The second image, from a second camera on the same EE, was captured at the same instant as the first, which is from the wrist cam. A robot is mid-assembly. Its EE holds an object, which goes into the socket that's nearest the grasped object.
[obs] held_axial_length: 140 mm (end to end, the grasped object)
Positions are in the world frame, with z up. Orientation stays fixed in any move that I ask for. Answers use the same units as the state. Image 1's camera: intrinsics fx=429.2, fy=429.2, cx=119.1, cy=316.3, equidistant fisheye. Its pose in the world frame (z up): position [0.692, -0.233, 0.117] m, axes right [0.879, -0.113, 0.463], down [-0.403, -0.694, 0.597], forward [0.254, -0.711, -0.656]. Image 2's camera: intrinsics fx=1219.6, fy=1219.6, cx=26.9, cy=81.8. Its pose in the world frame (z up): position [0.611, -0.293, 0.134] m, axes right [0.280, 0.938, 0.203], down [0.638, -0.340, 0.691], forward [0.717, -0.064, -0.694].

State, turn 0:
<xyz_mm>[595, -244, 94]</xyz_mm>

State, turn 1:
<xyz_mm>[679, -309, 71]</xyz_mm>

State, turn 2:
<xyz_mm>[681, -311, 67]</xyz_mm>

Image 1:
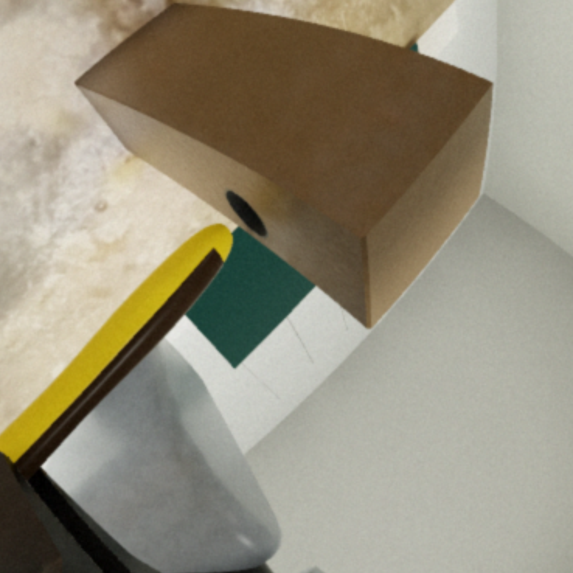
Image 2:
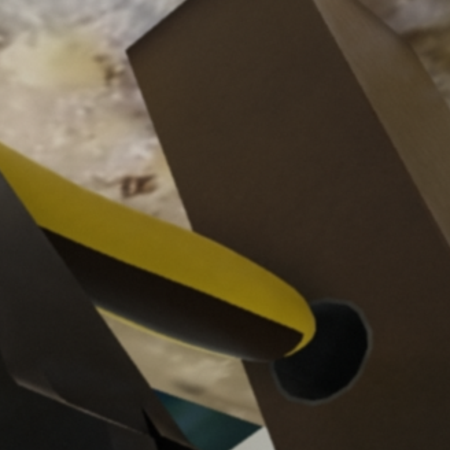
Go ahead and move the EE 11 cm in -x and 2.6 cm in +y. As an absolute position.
[571, -285, 67]
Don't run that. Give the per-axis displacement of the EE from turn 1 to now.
[2, -2, -4]
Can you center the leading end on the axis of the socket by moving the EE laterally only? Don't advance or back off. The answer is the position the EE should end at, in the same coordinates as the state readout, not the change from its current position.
[681, -311, 67]
